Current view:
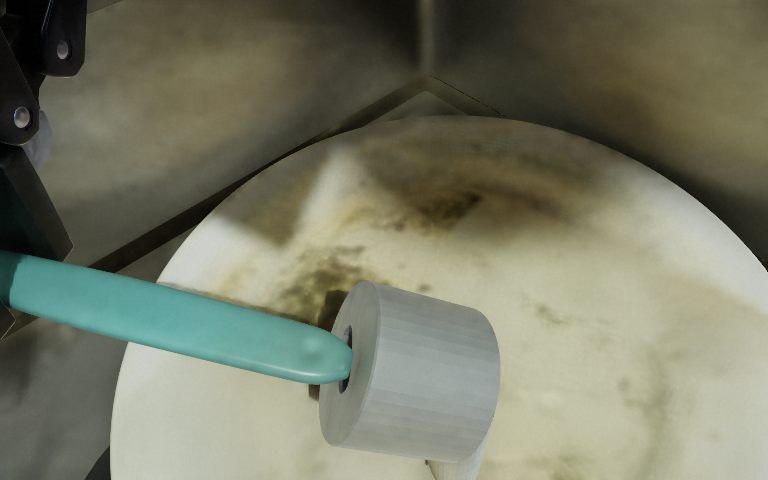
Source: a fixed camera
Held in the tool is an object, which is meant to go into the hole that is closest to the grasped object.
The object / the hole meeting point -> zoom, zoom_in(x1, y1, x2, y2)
zoom_in(110, 100, 490, 480)
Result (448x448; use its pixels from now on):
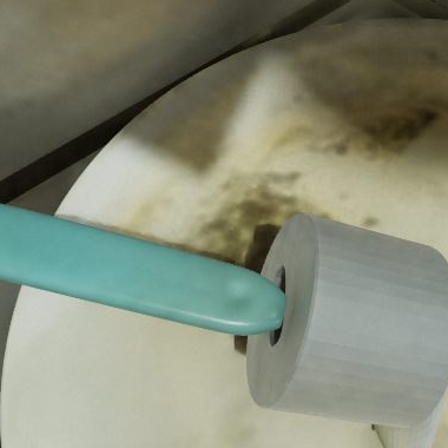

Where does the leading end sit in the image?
(284, 312)

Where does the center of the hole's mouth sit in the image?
(277, 304)

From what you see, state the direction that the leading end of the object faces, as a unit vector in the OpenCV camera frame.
[0.96, 0.26, 0.05]

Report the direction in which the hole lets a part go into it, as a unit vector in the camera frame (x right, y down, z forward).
[0.91, 0.27, 0.31]

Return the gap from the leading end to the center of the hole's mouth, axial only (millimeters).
2.3

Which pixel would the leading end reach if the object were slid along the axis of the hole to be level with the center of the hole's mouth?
(294, 314)

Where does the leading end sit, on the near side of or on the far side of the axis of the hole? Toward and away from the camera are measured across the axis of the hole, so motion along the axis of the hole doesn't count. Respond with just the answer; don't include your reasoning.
Near side

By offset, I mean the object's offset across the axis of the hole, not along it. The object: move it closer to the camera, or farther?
Farther

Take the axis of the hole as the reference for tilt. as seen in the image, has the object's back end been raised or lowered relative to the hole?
it's been raised.

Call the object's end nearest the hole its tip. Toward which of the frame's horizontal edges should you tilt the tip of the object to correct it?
Toward the top edge

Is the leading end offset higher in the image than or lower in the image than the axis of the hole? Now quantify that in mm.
1.3 mm lower

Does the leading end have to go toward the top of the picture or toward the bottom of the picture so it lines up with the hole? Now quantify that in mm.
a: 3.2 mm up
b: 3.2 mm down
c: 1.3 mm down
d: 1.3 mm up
d

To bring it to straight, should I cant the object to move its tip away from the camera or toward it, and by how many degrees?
Tip away from the camera, 15°

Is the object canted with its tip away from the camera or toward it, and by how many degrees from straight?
Tip toward the camera, 15°

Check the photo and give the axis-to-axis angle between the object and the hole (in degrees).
15
